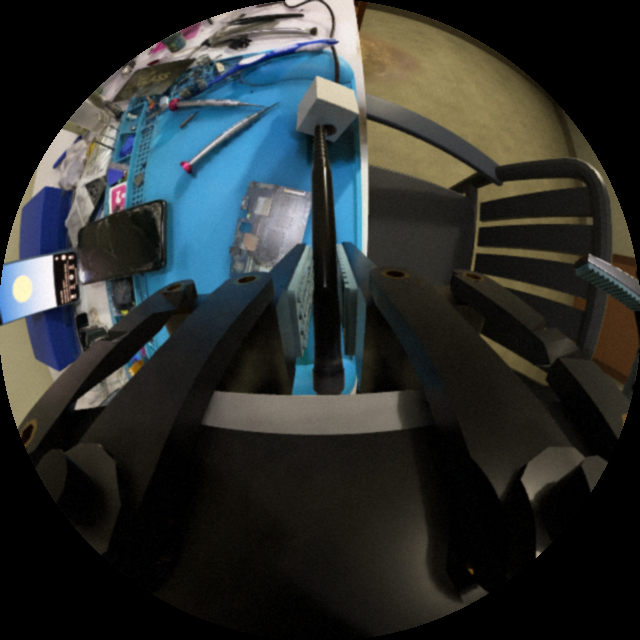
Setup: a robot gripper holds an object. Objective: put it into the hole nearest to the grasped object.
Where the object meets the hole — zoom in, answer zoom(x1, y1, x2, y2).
zoom(260, 80, 360, 180)
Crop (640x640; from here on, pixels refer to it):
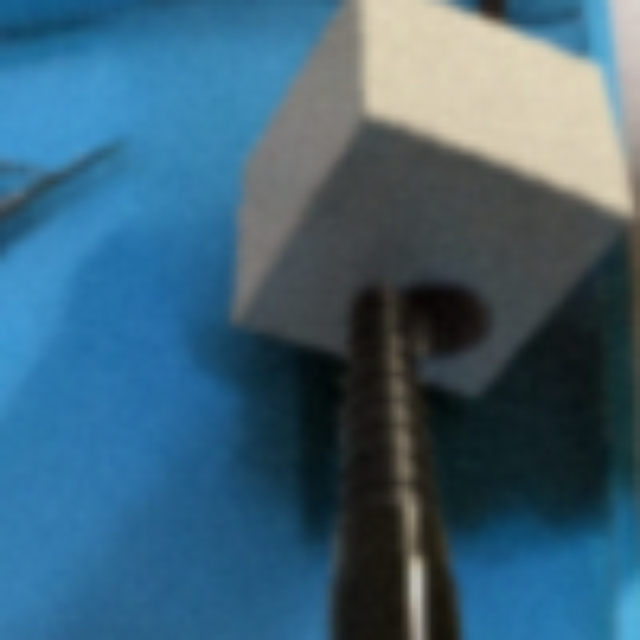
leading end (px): [378, 300]
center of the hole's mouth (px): [435, 320]
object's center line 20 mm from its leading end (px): [384, 423]
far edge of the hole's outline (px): [436, 355]
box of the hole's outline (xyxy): [383, 285, 486, 354]
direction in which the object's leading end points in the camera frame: [-0.03, -1.00, -0.03]
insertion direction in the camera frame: [-0.02, -1.00, 0.01]
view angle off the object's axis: 42 deg
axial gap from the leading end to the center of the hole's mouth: 4 mm
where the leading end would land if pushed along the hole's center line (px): [377, 281]
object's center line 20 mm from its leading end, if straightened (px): [381, 417]
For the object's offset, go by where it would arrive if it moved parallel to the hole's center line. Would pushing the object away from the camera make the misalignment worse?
No
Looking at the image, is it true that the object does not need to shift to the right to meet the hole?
No
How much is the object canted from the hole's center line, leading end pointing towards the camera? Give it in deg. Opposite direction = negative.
2
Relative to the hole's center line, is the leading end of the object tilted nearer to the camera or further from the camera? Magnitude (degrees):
2 deg nearer
